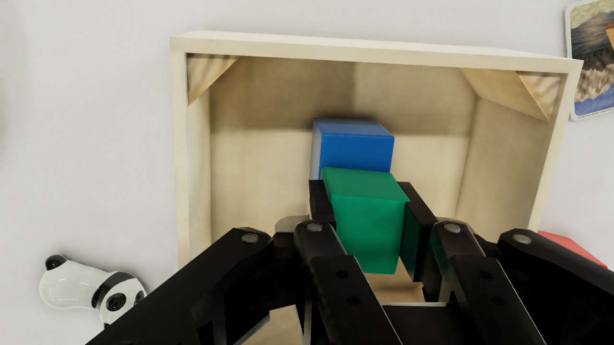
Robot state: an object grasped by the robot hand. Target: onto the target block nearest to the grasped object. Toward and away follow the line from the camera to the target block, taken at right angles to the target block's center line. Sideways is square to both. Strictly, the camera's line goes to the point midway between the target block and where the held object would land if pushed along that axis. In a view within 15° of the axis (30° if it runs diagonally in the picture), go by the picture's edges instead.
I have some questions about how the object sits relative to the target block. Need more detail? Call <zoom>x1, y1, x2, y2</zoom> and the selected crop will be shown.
<zoom>270, 110, 500, 340</zoom>
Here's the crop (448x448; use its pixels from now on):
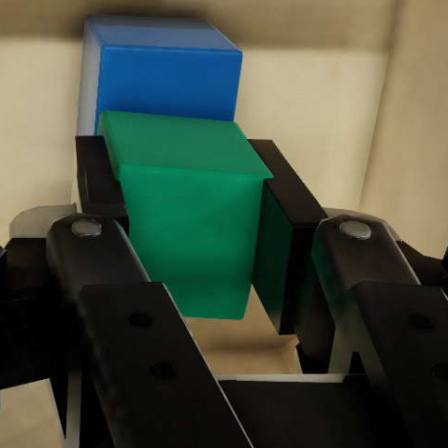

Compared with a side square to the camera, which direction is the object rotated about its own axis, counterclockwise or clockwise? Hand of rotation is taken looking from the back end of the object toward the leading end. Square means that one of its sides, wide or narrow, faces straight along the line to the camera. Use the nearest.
Clockwise

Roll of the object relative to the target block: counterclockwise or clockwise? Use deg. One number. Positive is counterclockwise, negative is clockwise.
-3

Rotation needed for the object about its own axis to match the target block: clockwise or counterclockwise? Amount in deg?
Counterclockwise, 3°

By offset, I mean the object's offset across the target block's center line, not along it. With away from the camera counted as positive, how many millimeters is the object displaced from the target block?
-1 mm

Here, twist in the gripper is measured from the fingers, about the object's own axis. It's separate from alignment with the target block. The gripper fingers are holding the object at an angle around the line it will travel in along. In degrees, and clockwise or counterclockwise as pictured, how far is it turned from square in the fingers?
5 degrees, clockwise

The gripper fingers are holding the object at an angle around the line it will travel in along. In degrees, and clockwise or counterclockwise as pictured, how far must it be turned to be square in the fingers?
5 degrees, counterclockwise

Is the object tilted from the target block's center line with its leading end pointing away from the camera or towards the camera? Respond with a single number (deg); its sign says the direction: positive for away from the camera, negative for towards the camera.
-1
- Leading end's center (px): (158, 181)
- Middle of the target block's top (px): (158, 184)
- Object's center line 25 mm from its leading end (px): (181, 238)
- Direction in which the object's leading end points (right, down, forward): [-0.08, -0.35, 0.93]
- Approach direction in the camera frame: [-0.07, -0.34, 0.94]
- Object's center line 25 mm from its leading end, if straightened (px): (181, 237)
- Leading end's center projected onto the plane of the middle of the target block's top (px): (157, 180)
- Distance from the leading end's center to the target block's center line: 1 mm
